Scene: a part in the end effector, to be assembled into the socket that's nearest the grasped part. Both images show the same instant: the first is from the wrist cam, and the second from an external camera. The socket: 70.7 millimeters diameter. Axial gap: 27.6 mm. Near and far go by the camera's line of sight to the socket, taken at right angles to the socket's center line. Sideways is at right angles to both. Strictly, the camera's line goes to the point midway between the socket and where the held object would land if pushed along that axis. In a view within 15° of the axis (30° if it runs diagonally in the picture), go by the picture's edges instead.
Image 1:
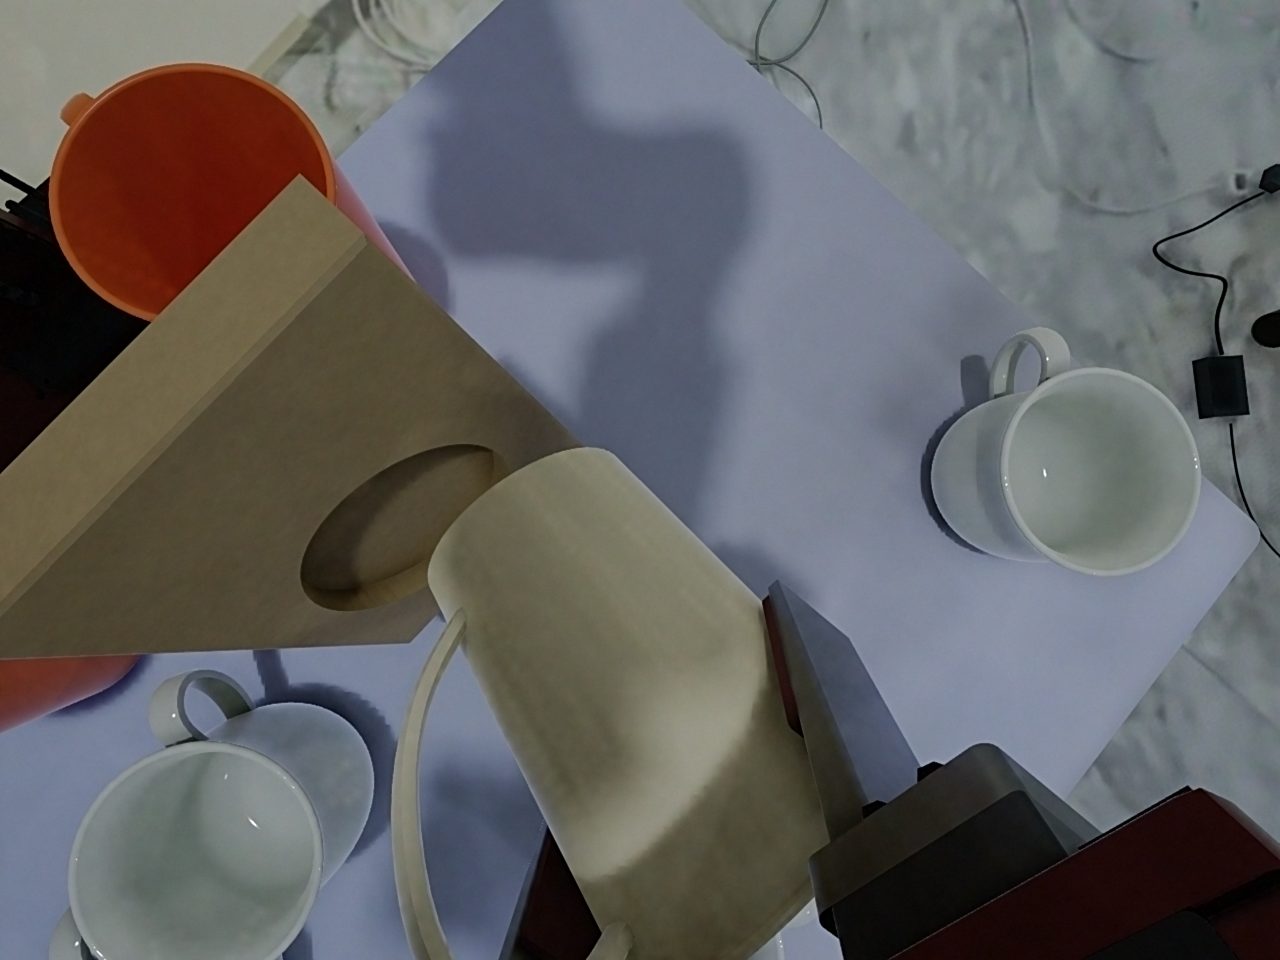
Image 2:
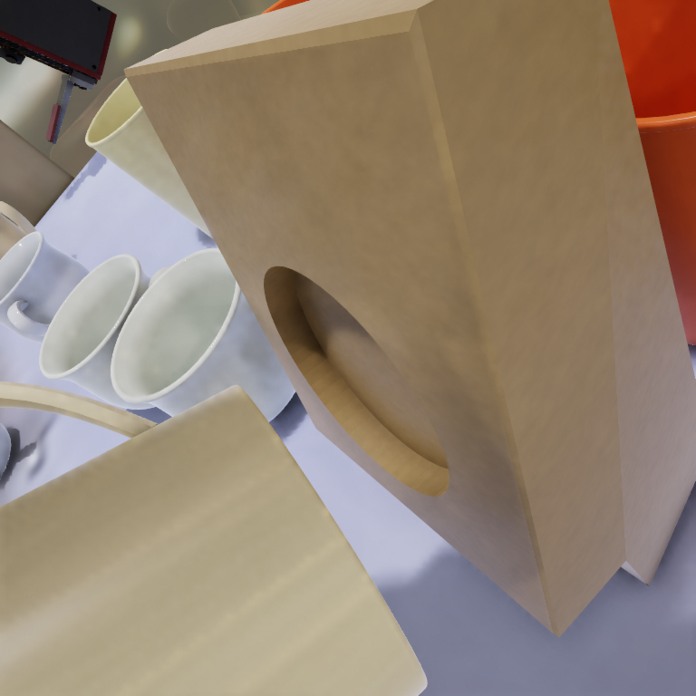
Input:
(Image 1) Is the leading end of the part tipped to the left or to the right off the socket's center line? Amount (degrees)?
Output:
6 deg right
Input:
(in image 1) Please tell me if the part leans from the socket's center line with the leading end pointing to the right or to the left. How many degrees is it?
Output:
6 deg right
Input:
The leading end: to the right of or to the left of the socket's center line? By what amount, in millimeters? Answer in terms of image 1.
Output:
27 mm right
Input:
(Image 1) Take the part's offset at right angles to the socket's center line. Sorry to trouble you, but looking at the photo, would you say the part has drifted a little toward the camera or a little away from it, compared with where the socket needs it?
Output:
toward
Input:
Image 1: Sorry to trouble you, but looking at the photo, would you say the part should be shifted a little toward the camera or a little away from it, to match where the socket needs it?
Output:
away
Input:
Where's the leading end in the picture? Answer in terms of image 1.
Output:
(533, 527)
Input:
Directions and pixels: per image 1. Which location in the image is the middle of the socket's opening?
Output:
(419, 530)
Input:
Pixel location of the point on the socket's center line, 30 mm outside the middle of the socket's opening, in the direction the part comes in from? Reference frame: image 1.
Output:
(473, 596)
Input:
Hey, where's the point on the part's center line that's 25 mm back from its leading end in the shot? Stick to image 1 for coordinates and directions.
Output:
(578, 589)
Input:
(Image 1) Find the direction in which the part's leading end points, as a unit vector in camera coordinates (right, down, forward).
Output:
[-0.61, -0.69, 0.38]
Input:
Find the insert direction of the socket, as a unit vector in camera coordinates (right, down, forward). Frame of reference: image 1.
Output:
[-0.69, -0.63, 0.35]
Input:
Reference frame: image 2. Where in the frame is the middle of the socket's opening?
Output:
(347, 385)
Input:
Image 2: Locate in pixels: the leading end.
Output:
(323, 524)
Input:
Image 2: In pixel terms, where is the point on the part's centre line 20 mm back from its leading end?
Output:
(238, 584)
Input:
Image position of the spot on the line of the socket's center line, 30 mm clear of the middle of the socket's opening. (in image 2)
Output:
(252, 459)
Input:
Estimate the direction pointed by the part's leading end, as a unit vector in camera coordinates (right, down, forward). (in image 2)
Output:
[0.82, -0.51, 0.26]
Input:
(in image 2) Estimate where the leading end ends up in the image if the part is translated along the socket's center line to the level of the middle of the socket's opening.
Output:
(420, 440)
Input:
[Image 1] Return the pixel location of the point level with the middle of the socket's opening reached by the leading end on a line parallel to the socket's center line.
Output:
(481, 471)
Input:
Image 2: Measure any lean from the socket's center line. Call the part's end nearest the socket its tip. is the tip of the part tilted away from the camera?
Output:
no
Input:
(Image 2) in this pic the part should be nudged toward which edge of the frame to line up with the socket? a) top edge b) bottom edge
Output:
a
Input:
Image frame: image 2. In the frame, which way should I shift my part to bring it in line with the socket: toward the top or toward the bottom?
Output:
top
